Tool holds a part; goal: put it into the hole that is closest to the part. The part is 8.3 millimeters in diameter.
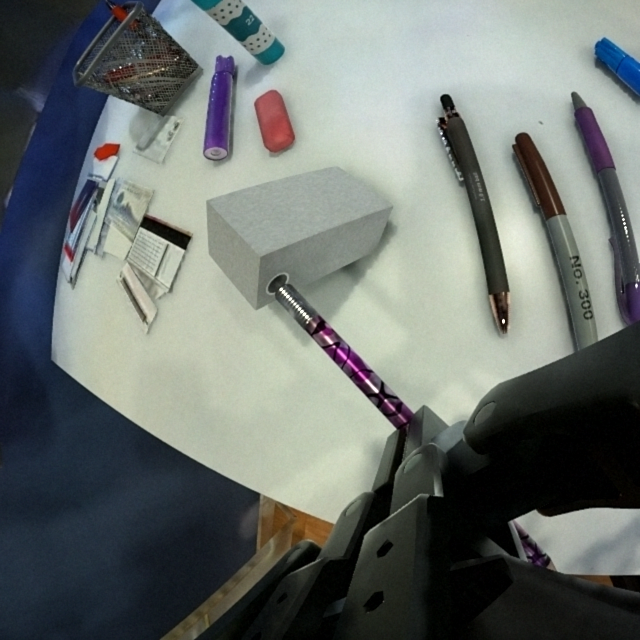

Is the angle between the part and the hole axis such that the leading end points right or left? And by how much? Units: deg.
right, 0.2 deg
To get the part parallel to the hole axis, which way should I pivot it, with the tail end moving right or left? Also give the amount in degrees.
right, 0.2 deg
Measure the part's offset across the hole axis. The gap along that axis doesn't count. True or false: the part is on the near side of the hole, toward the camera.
True
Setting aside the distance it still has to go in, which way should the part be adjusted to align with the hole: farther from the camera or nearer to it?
Farther
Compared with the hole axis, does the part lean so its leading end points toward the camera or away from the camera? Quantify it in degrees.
0.0 deg
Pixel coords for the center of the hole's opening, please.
(277, 283)
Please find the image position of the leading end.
(282, 290)
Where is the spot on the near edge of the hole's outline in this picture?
(273, 279)
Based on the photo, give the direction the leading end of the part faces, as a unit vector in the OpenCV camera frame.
[-0.64, -0.68, 0.35]
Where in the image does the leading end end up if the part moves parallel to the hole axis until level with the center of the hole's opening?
(273, 281)
